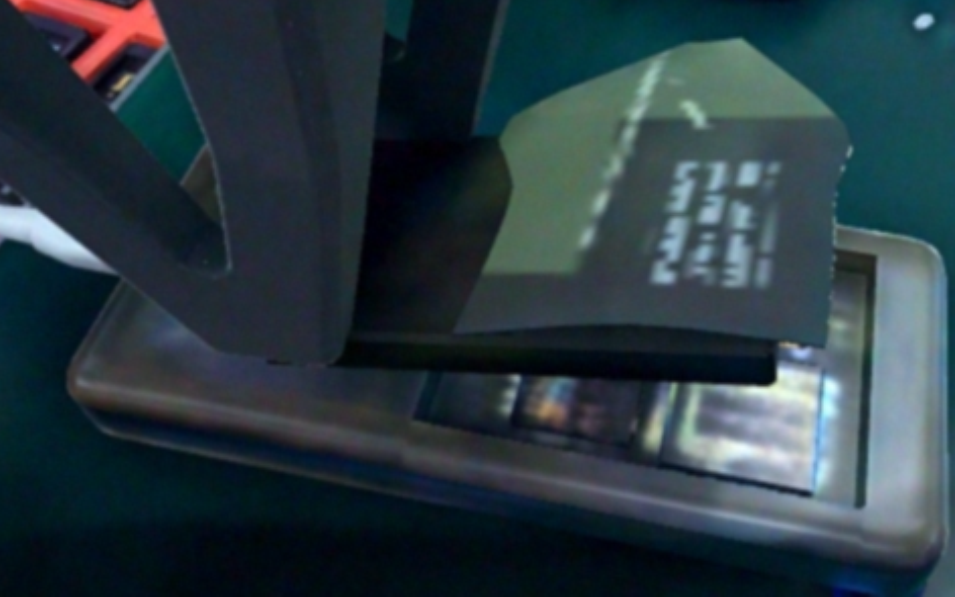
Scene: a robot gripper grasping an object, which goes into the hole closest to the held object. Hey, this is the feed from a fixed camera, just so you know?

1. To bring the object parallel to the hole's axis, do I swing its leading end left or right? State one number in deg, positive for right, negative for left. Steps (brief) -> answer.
Leading end at [546, 260]
10 mm back along its center line: [529, 190]
If it were straight, that would be at [542, 206]
The difference has a component of 14.3 px left
At about 9.53 px/mm, that's 14.3 / 9.53 = 1.5 mm
Its rear end leans asin(1.5 / 10) = 9° that way, so its leading end points right
Answer: -9

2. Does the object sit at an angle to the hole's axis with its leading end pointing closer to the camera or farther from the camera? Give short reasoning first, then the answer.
Leading end at [546, 260]
10 mm back along its center line: [529, 190]
If it were straight, that would be at [542, 206]
The difference has a component of 18.6 px farther from the camera
At about 7.64 px/mm, that's 18.6 / 7.64 = 2.4 mm
Its rear end leans asin(2.4 / 10) = 14° that way, so its leading end points closer to the camera
Answer: closer

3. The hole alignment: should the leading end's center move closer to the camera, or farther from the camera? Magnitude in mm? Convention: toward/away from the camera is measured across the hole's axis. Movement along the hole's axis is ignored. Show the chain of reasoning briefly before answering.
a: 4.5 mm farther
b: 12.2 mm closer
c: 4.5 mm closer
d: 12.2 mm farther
Leading end at [546, 260], hole at [659, 332]
Gap along the axis ≈ 24.0 mm
Pushed straight in, it lands at [555, 364]
Its miss has a component of 31.2 px closer to the camera
Scale that way ≈ 6.89 px/mm
Offset = 31.2 / 6.89 = 4.5 mm
Answer: a

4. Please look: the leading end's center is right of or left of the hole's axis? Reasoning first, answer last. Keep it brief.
Leading end at [546, 260], hole at [659, 332]
Gap along the axis ≈ 24.0 mm
Pushed straight in, it lands at [555, 364]
Its miss has a component of 103.7 px left
Scale that way ≈ 7.67 px/mm
Offset = 103.7 / 7.67 = 13.5 mm
Answer: left

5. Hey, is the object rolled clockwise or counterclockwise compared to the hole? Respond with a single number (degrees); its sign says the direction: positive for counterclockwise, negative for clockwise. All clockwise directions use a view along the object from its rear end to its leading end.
2

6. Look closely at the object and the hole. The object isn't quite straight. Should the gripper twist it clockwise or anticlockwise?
clockwise
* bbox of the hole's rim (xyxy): [409, 189, 878, 512]
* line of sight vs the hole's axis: 30°
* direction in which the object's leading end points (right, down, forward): [0.14, 0.82, 0.56]
